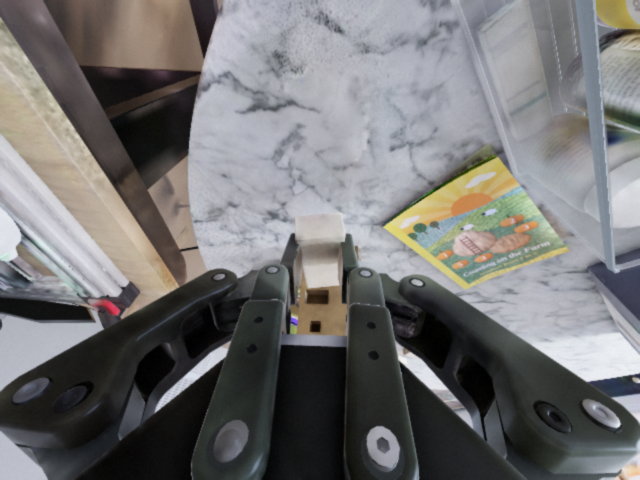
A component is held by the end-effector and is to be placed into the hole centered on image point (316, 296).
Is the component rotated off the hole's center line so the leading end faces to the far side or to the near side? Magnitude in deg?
0.0 deg
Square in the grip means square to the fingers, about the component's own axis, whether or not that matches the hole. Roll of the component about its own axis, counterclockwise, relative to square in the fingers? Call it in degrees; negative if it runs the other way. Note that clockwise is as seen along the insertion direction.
7.4
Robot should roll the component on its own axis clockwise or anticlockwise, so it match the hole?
clockwise
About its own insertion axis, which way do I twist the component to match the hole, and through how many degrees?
Clockwise, through 7.6 degrees.
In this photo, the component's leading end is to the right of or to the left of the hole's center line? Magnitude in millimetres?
9.0 mm right
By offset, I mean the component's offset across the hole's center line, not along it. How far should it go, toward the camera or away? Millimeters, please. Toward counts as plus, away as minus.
-10.0 mm
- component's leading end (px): (322, 278)
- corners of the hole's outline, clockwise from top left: (305, 289), (328, 290), (328, 304), (304, 303)
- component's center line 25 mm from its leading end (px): (321, 265)
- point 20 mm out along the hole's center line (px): (315, 291)
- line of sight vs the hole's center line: 16.3 deg
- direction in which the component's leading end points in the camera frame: [0.03, 0.49, 0.87]
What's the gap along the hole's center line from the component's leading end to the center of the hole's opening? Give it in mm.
Unclear from this far: about 64 to 92 mm. A closer look would settle it.
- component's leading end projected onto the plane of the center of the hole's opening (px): (326, 303)
